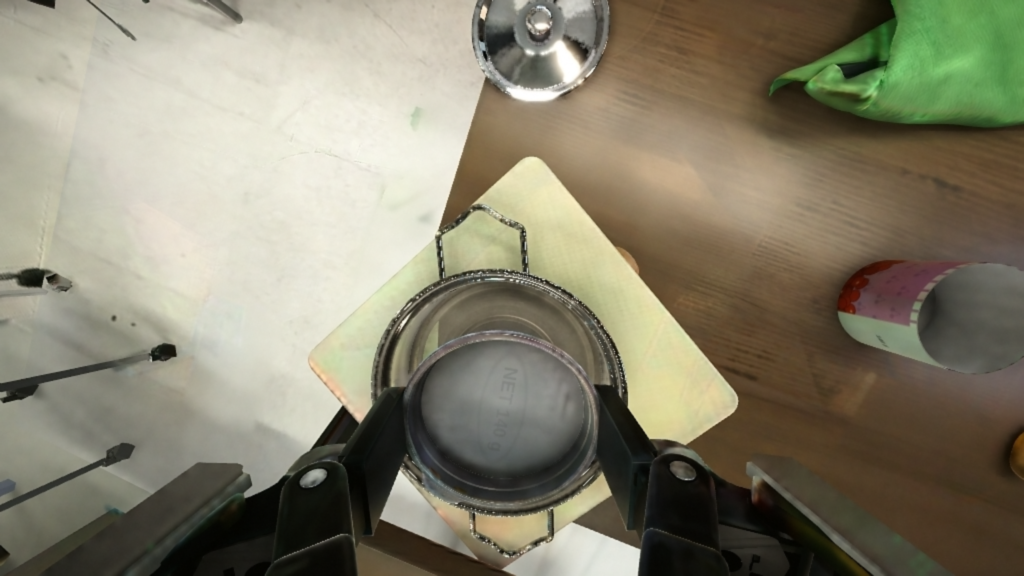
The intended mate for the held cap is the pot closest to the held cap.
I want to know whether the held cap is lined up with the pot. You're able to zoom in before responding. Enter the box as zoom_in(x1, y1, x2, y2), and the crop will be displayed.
zoom_in(350, 116, 810, 576)
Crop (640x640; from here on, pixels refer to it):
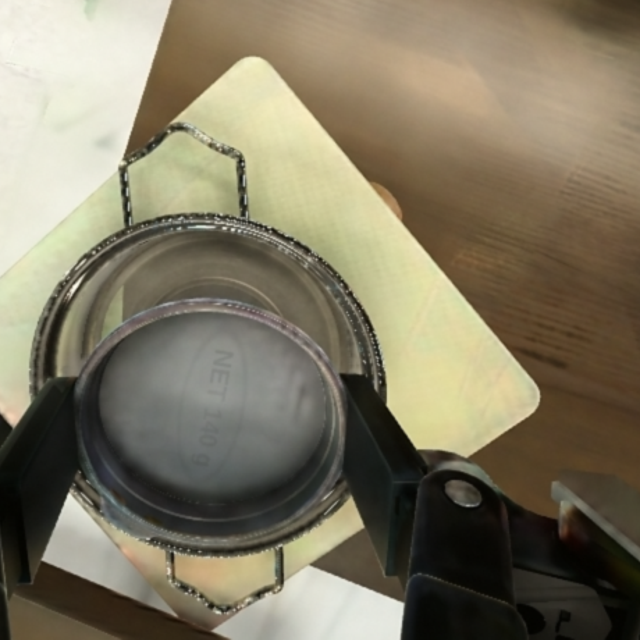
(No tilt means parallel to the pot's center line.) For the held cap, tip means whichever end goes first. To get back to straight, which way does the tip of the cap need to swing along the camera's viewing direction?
Away from the camera
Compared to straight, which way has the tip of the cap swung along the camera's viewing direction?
Toward the camera
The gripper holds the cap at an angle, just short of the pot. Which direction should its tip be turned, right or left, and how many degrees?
Right, 6 degrees
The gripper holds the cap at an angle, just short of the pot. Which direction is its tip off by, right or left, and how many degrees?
Left, 6 degrees
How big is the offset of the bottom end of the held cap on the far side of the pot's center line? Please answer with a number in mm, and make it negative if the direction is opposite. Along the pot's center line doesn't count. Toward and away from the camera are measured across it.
-1.4
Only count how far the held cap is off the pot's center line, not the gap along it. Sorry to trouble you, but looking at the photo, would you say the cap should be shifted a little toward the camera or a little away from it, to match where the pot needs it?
away
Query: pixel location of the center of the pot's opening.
[200, 392]
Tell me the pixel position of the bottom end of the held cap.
[211, 409]
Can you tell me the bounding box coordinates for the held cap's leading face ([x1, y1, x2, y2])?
[97, 301, 328, 505]
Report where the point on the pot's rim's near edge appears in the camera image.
[251, 226]
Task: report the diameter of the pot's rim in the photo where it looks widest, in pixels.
348 px
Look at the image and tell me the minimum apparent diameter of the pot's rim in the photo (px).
327 px
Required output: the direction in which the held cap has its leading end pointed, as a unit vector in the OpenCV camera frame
[0.04, -0.25, 0.97]
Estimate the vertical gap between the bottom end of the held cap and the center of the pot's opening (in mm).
10.0 mm
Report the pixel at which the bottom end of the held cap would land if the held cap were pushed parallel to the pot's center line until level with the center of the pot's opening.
[216, 392]
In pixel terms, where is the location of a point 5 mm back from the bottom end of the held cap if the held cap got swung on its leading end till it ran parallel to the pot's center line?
[208, 419]
